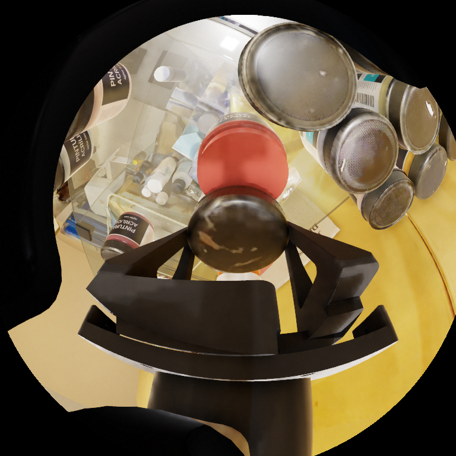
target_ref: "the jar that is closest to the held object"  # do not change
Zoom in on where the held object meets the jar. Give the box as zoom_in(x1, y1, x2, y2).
zoom_in(100, 70, 310, 280)
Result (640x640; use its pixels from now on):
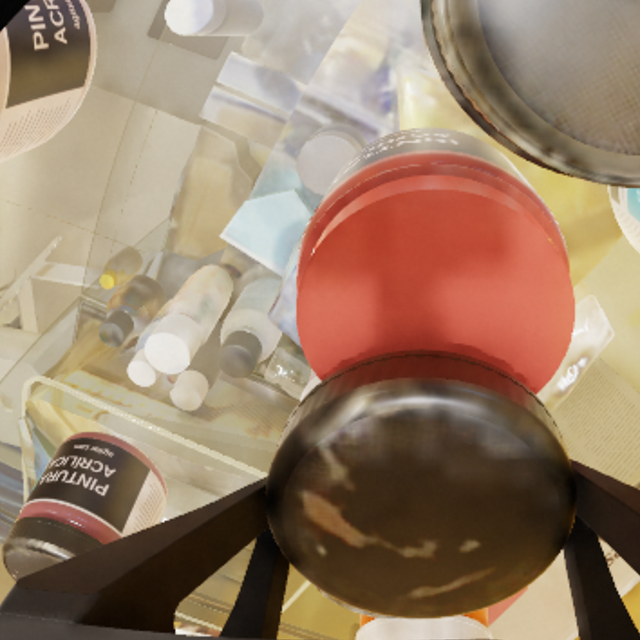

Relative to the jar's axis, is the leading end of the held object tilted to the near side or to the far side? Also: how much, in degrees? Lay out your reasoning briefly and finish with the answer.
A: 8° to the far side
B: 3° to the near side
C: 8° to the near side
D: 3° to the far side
If it were straight, the held object would be seen about 47° from end-on
It's seen about 39° from end-on
Its back end leans 47 - 39 = 8° to the near side, so its leading end points to the far side
So: A

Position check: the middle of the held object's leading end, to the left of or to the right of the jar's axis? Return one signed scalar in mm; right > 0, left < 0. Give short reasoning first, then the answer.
Leading end at (421, 486), jar at (436, 326)
Gap along the axis ≈ 15.6 mm
Pushed straight on, it lands at (421, 441)
Its miss has a component of 18.4 px left
Scale that way ≈ 4.26 px/mm
Offset = 18.4 / 4.26 = 4.3 mm
So: -4.3

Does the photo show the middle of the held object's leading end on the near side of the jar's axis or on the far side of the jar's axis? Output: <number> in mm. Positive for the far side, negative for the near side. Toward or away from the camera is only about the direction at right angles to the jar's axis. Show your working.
Leading end at (421, 486), jar at (436, 326)
Gap along the axis ≈ 15.6 mm
Pushed straight on, it lands at (421, 441)
Its miss has a component of 114.3 px to the far side
Scale that way ≈ 3.41 px/mm
Offset = 114.3 / 3.41 = 33.5 mm
So: 33.5
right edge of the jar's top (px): (575, 327)
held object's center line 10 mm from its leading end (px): (421, 514)
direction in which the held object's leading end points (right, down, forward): [0.05, -0.62, 0.78]
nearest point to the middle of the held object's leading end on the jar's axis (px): (439, 366)
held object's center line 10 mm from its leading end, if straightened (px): (421, 519)
